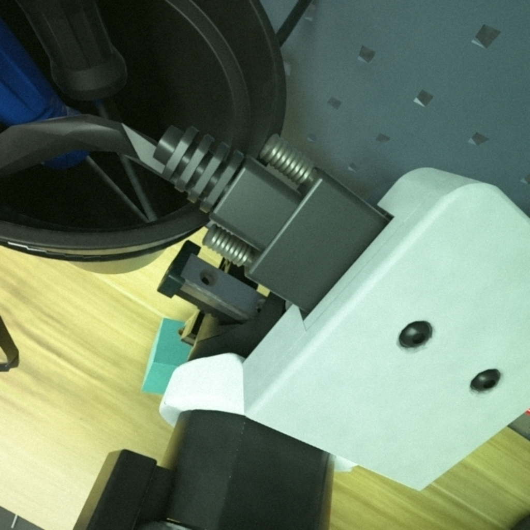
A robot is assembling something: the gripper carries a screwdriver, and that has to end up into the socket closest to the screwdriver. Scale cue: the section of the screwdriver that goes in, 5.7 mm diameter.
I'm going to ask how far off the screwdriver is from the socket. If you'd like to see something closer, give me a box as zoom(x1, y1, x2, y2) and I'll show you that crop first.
zoom(150, 290, 250, 390)
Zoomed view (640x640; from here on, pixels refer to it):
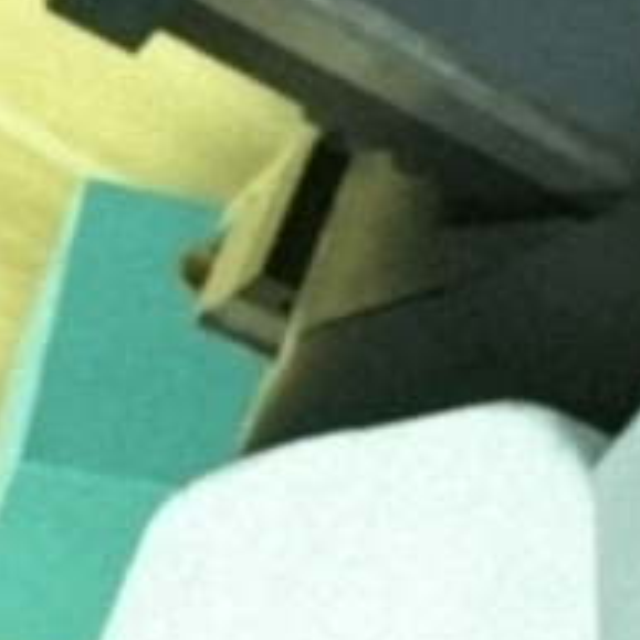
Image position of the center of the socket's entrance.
(207, 270)
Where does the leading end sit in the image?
(213, 249)
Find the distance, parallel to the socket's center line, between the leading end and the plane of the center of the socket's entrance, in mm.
4.0 mm
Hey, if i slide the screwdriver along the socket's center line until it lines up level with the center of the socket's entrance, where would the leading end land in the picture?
(205, 266)
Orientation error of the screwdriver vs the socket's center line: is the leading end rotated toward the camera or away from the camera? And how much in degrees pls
Can't tell exactly from this view: somewhere between 11° toward and 19° away. I'd look again from closer, or from another side.
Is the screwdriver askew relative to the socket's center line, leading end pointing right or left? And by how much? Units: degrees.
Hard to tell from this view: somewhere between 21° left and 9° right. A closer look or another angle would help.
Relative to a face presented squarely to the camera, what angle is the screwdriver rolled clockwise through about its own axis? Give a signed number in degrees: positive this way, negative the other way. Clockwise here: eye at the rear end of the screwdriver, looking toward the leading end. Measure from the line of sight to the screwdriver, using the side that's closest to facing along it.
-25
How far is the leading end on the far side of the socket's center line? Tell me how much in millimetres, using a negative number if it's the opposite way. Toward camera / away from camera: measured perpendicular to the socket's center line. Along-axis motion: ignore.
0.5
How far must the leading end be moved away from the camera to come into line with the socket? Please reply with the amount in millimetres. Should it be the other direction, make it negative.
-0.5
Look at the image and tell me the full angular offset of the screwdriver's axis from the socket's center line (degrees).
13
